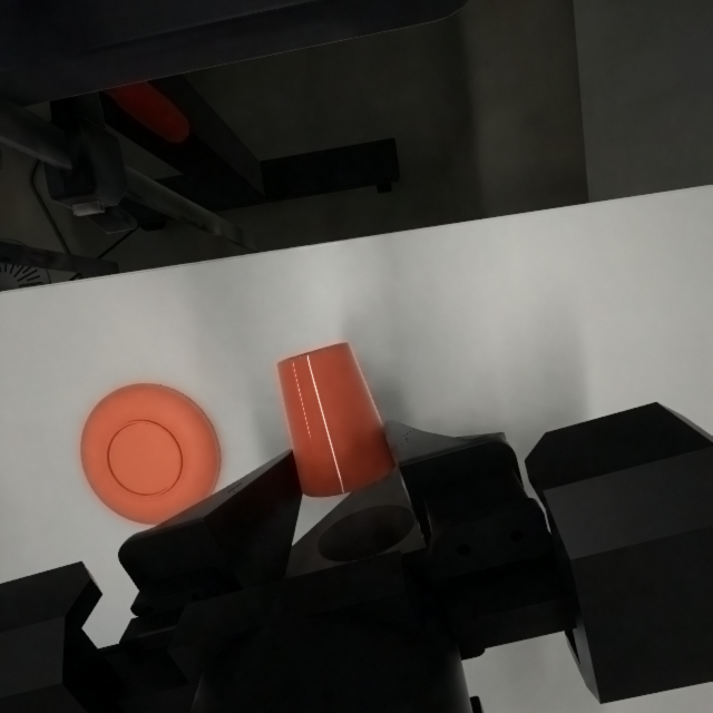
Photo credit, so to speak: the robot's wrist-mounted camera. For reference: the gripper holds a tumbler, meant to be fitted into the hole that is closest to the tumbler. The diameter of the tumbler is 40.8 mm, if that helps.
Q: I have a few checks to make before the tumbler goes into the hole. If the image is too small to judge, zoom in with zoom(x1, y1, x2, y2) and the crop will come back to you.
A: zoom(170, 280, 550, 660)
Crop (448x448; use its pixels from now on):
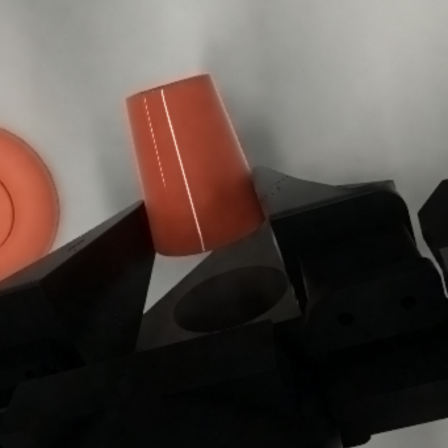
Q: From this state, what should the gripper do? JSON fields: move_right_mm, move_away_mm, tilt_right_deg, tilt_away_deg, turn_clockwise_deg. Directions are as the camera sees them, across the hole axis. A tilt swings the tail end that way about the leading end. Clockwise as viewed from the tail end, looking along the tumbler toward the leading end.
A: {"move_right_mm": -0.5, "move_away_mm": -2.4, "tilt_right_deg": -1, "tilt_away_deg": -1, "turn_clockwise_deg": 0}
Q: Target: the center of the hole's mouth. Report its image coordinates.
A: [230, 295]
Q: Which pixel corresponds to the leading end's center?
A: [211, 230]
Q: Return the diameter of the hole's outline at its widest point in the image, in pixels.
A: 121
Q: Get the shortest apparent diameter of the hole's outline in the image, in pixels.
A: 55
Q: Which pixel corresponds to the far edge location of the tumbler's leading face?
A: [206, 214]
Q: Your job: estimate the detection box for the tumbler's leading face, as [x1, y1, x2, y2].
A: [154, 207, 267, 257]
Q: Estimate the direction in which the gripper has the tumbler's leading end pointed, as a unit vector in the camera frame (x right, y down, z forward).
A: [0.28, 0.96, 0.06]
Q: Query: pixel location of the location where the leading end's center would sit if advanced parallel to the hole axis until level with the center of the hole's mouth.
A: [230, 292]
